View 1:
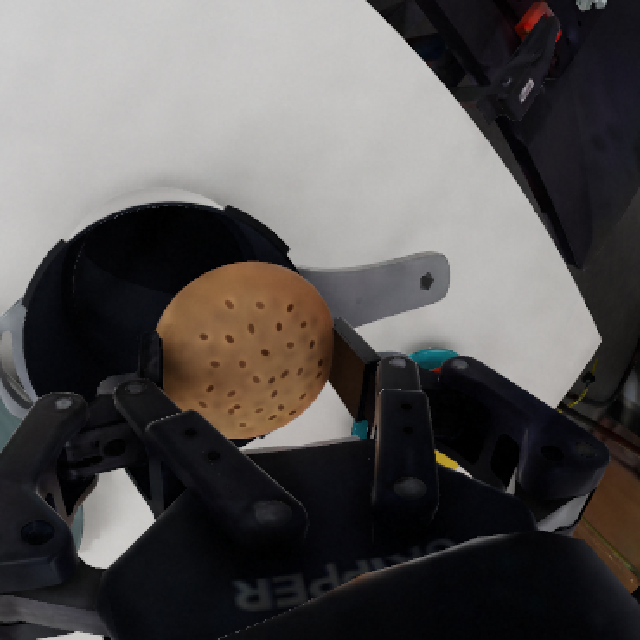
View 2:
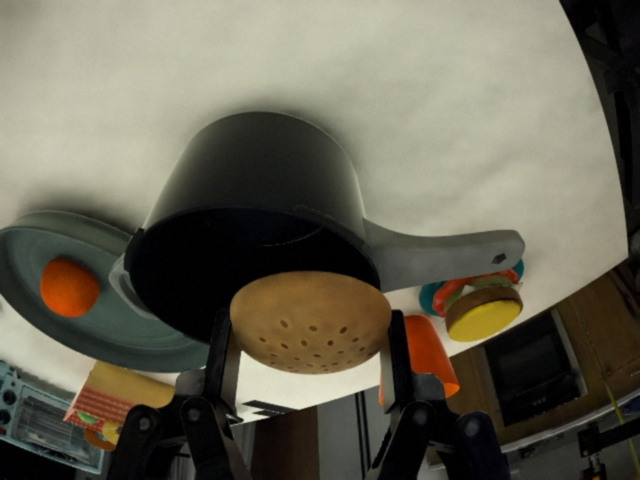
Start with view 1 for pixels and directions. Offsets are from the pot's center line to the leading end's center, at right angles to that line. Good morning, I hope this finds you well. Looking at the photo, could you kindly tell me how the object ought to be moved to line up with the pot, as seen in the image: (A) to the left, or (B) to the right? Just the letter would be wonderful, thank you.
A

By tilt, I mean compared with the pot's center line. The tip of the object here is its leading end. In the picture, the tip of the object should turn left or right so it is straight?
left

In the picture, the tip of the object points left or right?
right
